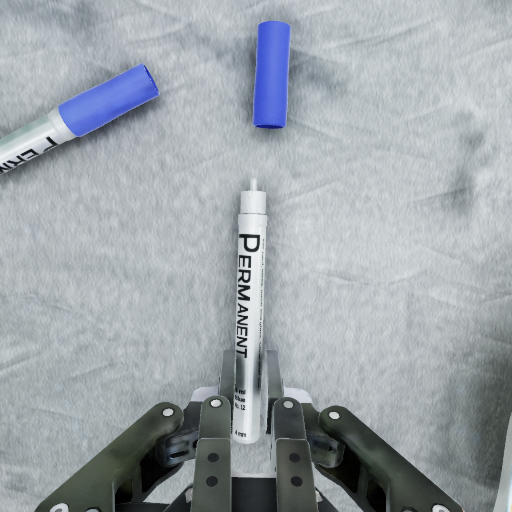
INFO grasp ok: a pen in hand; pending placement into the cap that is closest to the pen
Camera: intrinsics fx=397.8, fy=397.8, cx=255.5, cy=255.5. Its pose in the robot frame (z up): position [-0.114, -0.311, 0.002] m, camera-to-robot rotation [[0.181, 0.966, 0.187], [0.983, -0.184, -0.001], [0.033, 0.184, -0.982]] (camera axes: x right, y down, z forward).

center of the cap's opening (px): (269, 126)
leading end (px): (253, 177)
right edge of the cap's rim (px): (283, 127)
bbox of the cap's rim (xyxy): [254, 124, 283, 128]
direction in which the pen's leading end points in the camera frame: [0.03, -1.00, -0.04]
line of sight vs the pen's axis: 81 degrees
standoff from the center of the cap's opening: 24.9 mm
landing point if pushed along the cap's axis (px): (256, 126)
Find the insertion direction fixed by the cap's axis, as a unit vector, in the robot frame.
[-0.97, 0.22, 0.01]
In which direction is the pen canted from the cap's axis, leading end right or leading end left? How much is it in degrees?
1 degree left
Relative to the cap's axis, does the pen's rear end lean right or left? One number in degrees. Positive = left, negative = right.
-1
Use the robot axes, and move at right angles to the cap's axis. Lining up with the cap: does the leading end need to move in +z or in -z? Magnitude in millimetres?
Can't tell exactly from this view: probably between 6.0 mm -z and 9.0 mm +z. A closer look or another angle would help.
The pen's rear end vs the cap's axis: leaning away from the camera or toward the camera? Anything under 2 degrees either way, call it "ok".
toward
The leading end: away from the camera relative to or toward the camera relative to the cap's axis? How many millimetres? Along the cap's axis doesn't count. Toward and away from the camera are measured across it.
Can't tell exactly from this view: probably between 2.0 mm toward and 15.0 mm away. I'd look again from closer, or from another side.
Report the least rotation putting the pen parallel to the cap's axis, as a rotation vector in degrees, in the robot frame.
[2, 8, -1]
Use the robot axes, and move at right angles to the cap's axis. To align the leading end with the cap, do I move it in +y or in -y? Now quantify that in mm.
6.2 mm +y
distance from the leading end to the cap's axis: 7.1 mm
